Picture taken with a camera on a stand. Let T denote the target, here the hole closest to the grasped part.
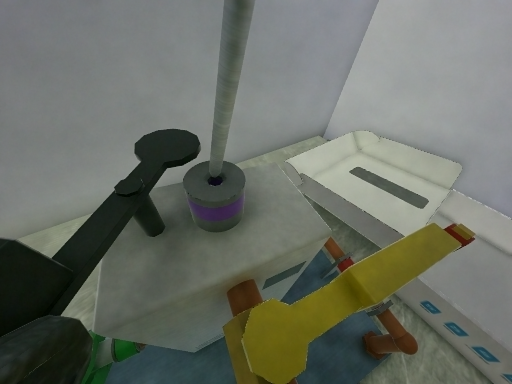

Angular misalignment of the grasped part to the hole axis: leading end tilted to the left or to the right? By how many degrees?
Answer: 7 deg left

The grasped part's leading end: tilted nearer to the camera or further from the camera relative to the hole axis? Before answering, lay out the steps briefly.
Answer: If it were straight, the grasped part would be seen about 49° from end-on
It's seen about 30° from end-on
Its top leans 49 - 30 = 19° nearer to the camera, so its leading end points further from the camera
So: Further

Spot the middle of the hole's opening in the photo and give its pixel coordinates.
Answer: (215, 178)

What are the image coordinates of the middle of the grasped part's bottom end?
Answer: (214, 175)

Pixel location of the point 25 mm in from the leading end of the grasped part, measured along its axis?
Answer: (219, 136)

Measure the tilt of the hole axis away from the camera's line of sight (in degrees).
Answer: 48

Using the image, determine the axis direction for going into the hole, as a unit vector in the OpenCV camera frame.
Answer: [-0.09, 0.69, 0.72]

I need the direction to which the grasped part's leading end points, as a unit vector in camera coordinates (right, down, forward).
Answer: [-0.28, 0.42, 0.86]

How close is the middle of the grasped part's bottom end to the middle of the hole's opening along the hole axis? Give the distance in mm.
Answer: 2.3 mm

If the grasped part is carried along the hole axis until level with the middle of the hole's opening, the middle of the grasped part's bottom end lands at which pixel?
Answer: (214, 178)

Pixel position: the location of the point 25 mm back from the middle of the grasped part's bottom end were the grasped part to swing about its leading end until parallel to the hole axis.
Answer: (208, 120)
